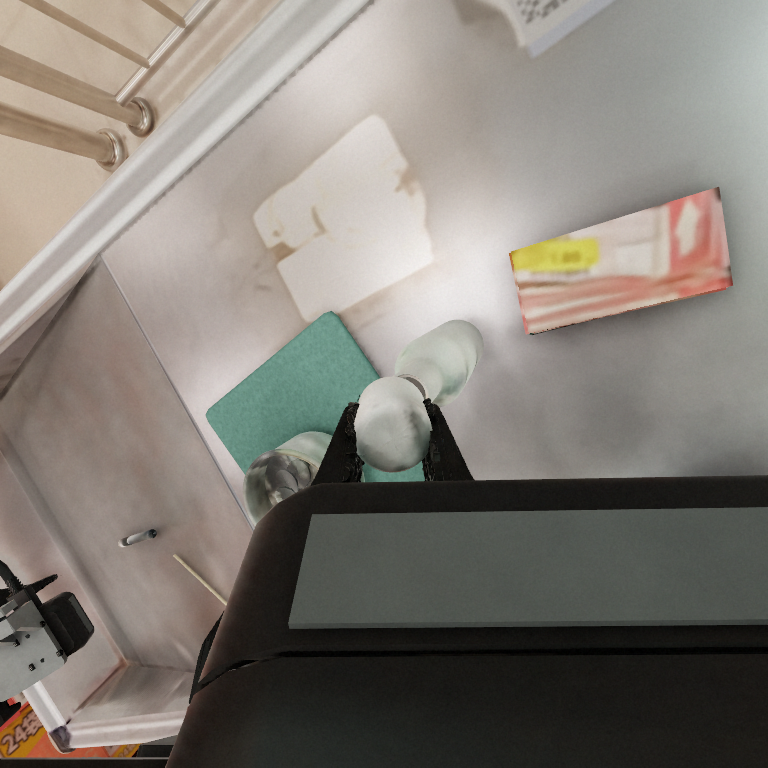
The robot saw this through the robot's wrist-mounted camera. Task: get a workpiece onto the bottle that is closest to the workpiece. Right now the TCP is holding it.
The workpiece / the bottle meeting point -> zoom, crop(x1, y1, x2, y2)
crop(320, 320, 460, 460)
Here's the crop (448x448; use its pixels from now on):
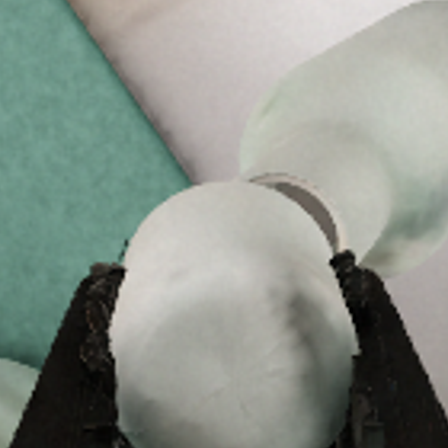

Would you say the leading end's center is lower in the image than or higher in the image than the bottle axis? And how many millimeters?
0.4 mm higher

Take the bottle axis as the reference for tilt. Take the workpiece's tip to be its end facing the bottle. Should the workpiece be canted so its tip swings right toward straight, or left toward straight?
Right

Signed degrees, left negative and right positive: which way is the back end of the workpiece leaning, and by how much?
+18°

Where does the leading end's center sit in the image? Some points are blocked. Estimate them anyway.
(229, 286)

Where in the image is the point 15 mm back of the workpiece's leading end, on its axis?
(230, 334)

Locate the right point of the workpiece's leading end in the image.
(337, 286)

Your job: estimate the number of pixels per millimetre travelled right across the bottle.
7.9

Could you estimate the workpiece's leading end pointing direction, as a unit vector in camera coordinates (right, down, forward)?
[0.01, -0.26, 0.97]

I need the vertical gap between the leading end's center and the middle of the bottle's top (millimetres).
20.0

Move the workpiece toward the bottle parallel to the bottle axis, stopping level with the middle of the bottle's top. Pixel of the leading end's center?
(278, 237)

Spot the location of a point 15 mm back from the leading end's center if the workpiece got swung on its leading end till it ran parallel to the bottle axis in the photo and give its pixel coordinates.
(182, 331)
